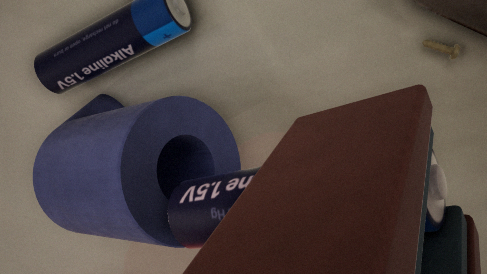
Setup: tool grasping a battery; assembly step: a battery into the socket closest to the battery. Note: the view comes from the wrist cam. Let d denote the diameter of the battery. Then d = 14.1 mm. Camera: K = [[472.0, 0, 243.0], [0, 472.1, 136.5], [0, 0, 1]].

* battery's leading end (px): [190, 214]
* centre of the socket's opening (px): [187, 170]
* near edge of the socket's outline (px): [156, 169]
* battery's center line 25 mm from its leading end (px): [293, 200]
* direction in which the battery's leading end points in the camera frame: [-0.80, 0.19, 0.57]
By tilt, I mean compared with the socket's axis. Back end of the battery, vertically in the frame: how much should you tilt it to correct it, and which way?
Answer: 7°, down
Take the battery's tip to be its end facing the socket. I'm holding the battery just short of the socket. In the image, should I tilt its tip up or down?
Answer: Up
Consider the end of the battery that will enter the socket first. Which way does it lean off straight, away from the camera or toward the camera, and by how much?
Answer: Toward the camera, 9°
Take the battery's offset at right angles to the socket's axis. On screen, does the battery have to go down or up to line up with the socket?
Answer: Up
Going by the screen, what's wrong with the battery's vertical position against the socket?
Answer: It's low
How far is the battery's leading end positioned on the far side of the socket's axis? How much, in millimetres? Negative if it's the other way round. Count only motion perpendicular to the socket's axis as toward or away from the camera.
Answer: -4.9
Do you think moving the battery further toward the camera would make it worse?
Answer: Yes
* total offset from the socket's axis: 10.6 mm
